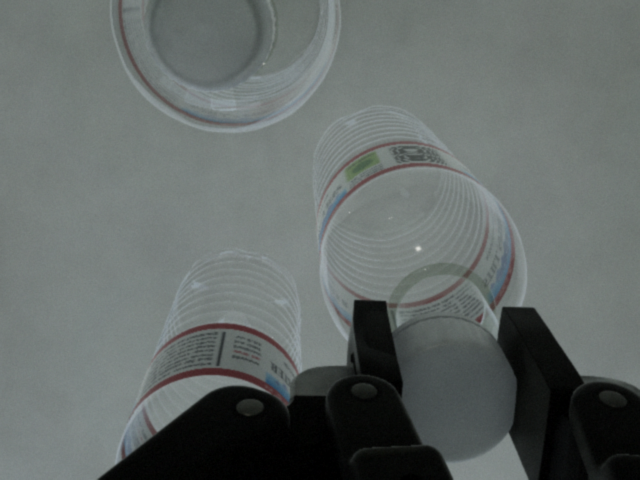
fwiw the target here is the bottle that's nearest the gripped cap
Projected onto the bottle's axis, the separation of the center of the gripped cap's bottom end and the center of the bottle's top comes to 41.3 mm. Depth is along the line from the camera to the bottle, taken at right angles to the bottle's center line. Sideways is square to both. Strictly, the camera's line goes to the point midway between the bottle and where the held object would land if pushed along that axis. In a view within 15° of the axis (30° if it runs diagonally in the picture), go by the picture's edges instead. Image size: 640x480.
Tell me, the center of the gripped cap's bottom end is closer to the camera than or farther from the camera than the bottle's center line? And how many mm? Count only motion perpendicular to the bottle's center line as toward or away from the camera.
Closer, 8.1 mm

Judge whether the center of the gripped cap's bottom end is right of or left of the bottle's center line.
Left

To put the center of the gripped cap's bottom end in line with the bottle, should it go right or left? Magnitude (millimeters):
Right, 5.8 mm

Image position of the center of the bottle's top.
[441, 316]

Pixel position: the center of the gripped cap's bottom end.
[439, 372]

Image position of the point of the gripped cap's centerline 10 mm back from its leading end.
[447, 394]

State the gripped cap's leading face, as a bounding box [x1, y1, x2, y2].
[374, 312, 504, 430]

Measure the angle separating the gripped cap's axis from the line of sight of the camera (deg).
27.0°

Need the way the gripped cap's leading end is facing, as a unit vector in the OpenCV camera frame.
[-0.02, -0.27, 0.96]

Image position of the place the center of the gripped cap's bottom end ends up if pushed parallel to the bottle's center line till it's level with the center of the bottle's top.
[411, 298]

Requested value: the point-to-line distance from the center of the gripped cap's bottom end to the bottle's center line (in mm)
9.9 mm
